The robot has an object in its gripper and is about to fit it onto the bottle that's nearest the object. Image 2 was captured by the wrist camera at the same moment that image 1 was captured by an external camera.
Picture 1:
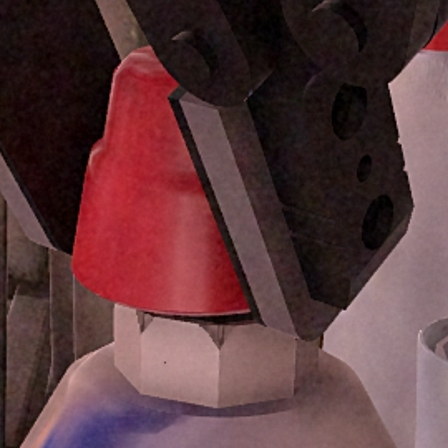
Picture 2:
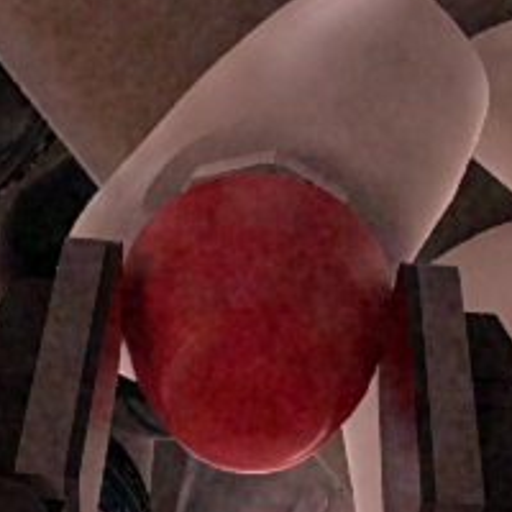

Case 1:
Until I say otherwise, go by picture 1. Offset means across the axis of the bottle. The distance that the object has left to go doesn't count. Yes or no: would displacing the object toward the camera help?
No
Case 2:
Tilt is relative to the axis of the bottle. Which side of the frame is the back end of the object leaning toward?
Left
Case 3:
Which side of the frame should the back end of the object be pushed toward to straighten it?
Right
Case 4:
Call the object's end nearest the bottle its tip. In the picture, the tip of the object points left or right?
right
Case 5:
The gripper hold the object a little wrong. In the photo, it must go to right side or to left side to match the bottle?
Right side
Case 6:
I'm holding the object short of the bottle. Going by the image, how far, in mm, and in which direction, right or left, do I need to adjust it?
2.2 mm, right
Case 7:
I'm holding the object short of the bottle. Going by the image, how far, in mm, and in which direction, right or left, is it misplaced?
2.2 mm, left
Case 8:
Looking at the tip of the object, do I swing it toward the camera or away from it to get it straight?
Toward
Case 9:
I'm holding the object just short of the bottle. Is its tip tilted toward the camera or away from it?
Away from the camera.
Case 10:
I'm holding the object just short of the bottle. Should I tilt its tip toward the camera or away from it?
Toward the camera.
